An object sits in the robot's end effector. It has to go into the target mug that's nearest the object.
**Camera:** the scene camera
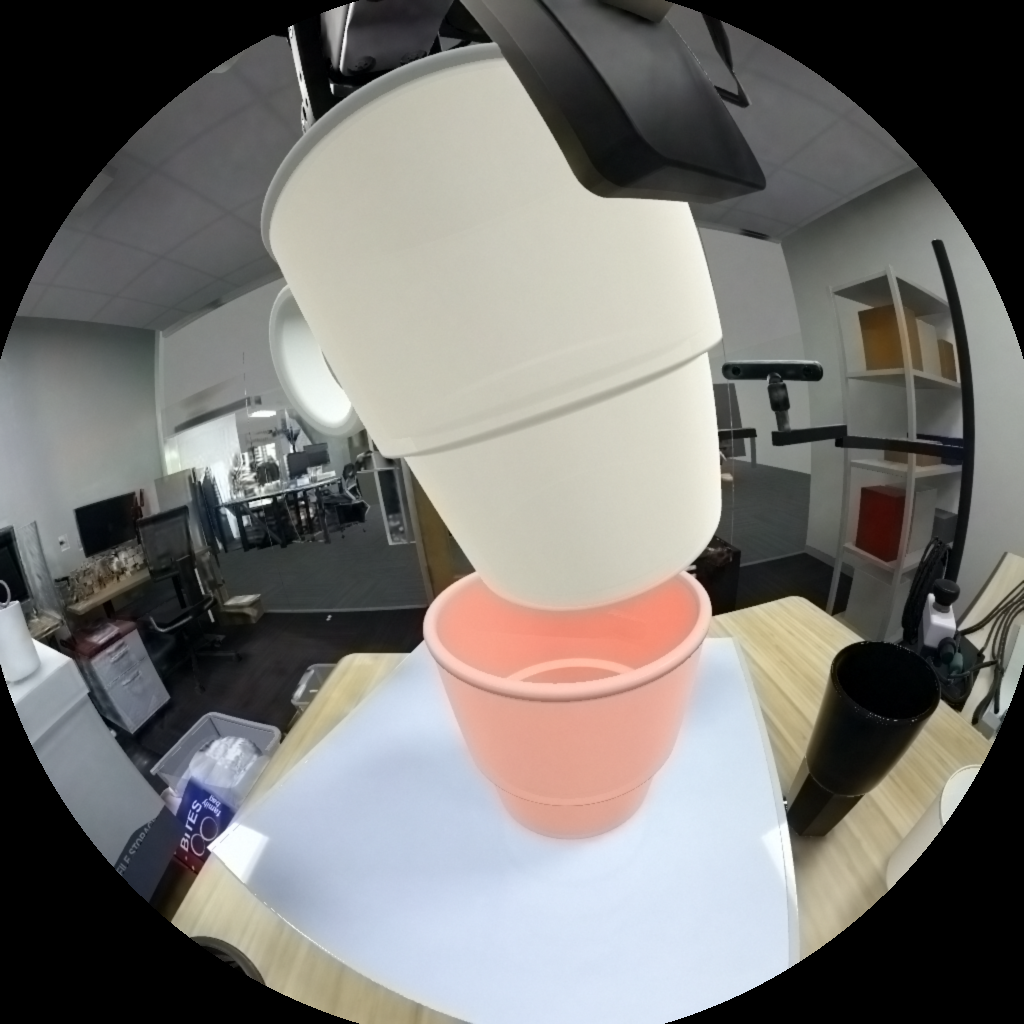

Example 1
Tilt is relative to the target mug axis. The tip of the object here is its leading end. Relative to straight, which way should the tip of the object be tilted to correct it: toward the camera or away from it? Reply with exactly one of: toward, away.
toward
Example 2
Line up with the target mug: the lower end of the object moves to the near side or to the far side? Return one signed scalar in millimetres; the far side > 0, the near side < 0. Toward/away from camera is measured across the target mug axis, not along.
5.1
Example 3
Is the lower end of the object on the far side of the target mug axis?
no
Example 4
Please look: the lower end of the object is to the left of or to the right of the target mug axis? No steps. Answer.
right
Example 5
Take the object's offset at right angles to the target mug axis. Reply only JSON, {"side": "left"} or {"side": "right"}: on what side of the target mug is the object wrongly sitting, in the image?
{"side": "right"}
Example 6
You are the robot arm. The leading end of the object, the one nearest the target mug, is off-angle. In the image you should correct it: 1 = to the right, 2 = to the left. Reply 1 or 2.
2
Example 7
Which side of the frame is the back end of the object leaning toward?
Left
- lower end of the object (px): (596, 524)
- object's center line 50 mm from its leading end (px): (496, 257)
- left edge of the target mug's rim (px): (441, 601)
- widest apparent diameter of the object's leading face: 247 px
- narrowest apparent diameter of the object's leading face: 136 px
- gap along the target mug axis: 17.3 mm
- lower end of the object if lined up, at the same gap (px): (560, 520)
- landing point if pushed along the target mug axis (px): (599, 606)
